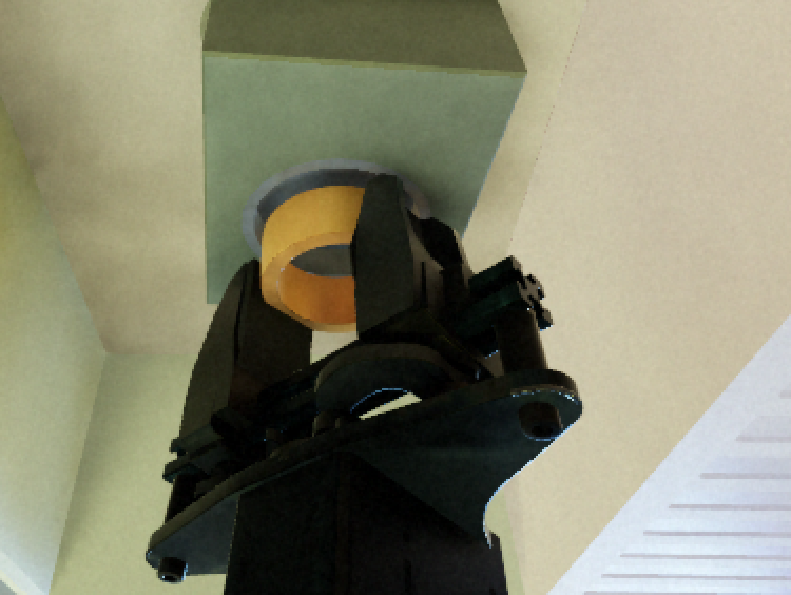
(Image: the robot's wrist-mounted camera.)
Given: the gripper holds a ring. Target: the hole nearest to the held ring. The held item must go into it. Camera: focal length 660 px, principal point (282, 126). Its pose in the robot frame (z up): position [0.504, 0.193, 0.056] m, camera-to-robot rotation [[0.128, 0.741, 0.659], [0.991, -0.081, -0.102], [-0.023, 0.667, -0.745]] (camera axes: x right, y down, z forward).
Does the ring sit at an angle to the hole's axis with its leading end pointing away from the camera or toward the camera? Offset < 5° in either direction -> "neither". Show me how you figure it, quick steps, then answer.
If it were straight, the ring would be seen about 52° from end-on
It's seen about 49° from end-on
Its rear end leans 52 - 49 = 3° toward the camera, so its leading end points away from the camera
Final answer: neither
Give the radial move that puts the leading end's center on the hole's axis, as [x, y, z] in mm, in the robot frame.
[-2.6, -0.2, 0.0]
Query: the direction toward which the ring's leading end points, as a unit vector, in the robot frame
[0.05, -0.02, -1.00]
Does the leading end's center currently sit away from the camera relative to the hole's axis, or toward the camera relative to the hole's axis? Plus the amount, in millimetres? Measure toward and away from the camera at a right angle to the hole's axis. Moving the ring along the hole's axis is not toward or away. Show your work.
Leading end at (337, 239), hole at (335, 226)
Gap along the axis ≈ 2.6 mm
Pushed straight in, it lands at (337, 232)
Its miss has a component of 6.1 px away from the camera
Scale that way ≈ 2.36 px/mm
Offset = 6.1 / 2.36 = 2.6 mm
Final answer: 2.6 mm away
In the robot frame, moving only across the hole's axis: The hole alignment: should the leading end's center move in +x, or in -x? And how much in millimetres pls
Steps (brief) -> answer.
Move right ≈ -0.3 mm, along [0.04, 1.00, 0.00]
Move away from the camera ≈ -2.6 mm, along [1.00, -0.04, 0.00]
x: -0.3 × 0.04 + -2.6 × 1.0 = -2.6 mm
Final answer: 2.6 mm -x
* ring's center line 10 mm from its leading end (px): (339, 269)
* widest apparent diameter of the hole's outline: 166 px
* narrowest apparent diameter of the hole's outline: 107 px
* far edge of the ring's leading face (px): (339, 286)
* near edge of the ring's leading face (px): (334, 185)
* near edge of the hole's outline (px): (332, 168)
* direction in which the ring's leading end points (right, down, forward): [0.01, -0.63, 0.78]
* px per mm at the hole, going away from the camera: 2.4
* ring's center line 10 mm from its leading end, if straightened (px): (339, 270)
